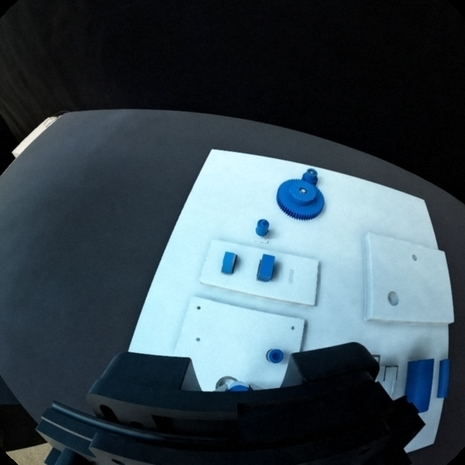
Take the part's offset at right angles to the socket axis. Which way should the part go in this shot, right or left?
It should go left.
